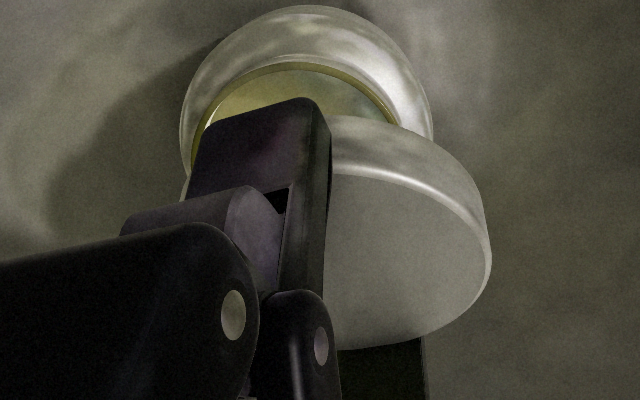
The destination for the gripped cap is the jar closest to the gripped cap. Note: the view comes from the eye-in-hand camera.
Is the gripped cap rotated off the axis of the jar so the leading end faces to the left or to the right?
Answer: left

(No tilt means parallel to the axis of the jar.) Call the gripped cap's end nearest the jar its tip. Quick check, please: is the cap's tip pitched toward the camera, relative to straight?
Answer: Yes

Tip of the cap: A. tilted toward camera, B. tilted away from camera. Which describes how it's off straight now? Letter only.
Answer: A

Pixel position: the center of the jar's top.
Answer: (298, 173)

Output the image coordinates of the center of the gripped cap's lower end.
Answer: (330, 228)

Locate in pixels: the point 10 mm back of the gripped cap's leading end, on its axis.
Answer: (328, 266)

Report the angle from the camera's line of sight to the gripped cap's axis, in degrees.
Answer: 52°

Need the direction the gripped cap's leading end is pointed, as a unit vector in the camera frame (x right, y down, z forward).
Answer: [0.04, -0.75, 0.66]

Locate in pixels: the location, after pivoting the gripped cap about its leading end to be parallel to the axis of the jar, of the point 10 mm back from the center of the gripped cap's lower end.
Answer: (328, 249)

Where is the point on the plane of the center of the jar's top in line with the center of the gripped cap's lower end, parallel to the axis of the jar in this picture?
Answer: (333, 175)

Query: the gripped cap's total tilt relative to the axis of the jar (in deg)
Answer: 27°
